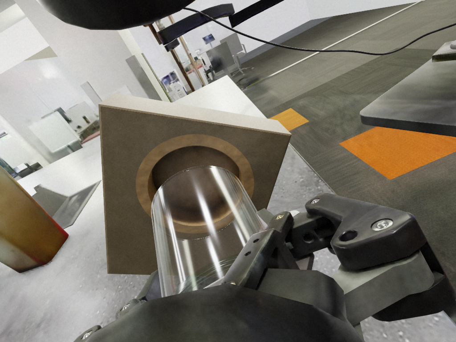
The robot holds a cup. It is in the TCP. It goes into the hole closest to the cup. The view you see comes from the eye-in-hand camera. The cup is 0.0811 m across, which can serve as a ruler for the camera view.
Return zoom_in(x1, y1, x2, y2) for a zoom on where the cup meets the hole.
zoom_in(80, 110, 290, 320)
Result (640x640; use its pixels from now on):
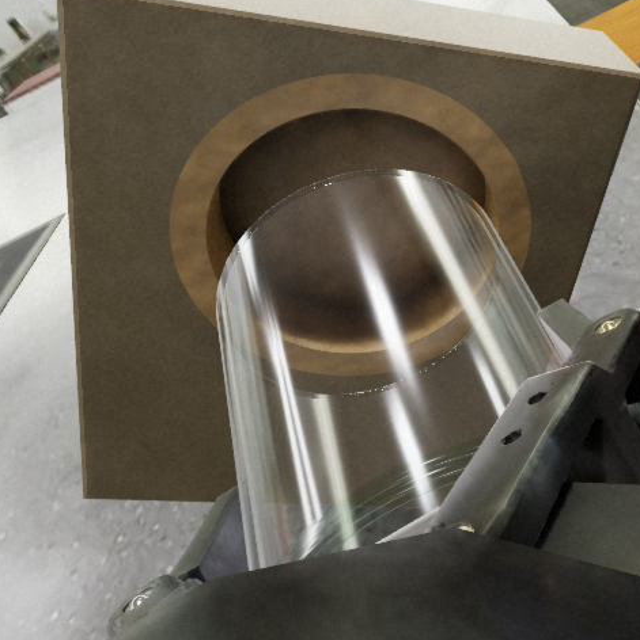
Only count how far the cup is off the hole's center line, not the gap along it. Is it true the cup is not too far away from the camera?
No
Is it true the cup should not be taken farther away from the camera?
Yes
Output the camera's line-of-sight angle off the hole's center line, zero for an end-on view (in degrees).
33 degrees
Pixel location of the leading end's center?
[365, 291]
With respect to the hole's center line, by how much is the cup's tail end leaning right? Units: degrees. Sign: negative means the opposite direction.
11
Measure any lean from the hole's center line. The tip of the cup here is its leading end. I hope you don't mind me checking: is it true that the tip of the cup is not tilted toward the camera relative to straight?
No
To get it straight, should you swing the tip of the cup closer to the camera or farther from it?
farther
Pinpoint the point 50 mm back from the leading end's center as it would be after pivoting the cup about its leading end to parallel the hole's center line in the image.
[369, 426]
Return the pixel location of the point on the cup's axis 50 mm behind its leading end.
[412, 427]
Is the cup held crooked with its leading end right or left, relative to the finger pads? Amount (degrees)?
Right, 1 degree
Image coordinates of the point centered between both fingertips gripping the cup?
[413, 417]
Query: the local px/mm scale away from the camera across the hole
2.9
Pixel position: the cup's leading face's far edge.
[366, 391]
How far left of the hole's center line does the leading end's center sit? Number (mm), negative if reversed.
-2.4
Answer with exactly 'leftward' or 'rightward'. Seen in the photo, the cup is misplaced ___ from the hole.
rightward
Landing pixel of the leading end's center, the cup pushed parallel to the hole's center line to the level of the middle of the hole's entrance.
[365, 272]
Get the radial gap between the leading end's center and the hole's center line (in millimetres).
11.1 mm
